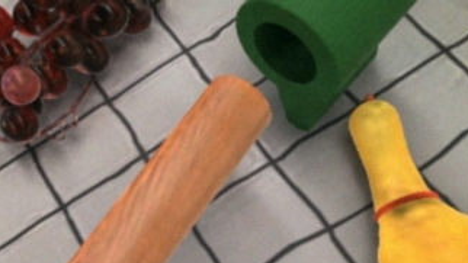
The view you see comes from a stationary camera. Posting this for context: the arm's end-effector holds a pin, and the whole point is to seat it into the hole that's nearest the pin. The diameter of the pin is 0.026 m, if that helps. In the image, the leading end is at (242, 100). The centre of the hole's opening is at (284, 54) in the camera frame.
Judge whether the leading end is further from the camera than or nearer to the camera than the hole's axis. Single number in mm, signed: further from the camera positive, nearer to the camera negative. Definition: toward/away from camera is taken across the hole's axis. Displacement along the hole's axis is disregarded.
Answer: -0.1
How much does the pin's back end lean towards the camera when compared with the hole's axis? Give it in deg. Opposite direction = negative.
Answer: +8
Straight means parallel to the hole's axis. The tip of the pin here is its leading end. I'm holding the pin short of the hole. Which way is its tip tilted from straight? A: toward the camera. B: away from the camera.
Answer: B
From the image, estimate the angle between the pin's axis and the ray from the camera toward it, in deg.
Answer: 59
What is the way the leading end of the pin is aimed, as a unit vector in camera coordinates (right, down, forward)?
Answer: [0.59, -0.77, 0.26]
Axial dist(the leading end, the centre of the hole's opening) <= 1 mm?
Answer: No
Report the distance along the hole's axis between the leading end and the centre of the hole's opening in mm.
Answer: 24.6 mm
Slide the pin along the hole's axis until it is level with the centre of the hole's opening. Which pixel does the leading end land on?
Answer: (284, 54)
